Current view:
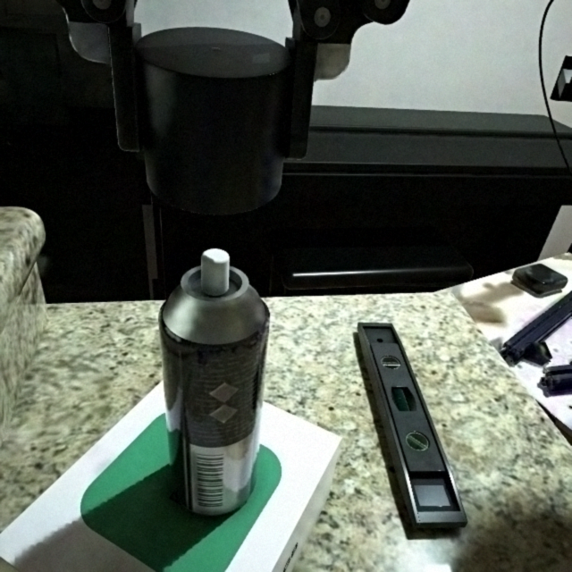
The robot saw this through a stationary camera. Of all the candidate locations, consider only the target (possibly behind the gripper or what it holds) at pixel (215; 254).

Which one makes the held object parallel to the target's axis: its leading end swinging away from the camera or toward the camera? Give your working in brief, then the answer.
Leading end at [215, 177]
30 mm back along its center line: [215, 100]
If it were straight, that would be at [215, 97]
The difference has a component of 3.0 px toward the camera
At about 0.72 px/mm, that's 3.0 / 0.72 = 4.2 mm
Its back end leans asin(4.2 / 30) = 8° that way, so its leading end points away from the camera
Answer: toward

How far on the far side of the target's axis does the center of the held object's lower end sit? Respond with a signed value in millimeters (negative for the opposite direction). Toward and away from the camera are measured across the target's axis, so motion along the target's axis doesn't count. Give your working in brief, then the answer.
Leading end at [215, 177], target at [215, 254]
Gap along the axis ≈ 34.5 mm
Pushed straight on, it lands at [215, 254]
Its miss has a component of 0.5 px away from the camera
Scale that way ≈ 1.2 px/mm
Offset = 0.5 / 1.2 = 0.4 mm
Answer: 0.4

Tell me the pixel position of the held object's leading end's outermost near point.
[215, 215]

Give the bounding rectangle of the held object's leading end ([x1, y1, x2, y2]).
[147, 146, 280, 215]

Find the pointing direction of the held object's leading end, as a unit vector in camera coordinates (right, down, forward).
[-0.10, 0.74, 0.67]

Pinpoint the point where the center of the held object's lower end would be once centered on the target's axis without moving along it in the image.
[215, 178]
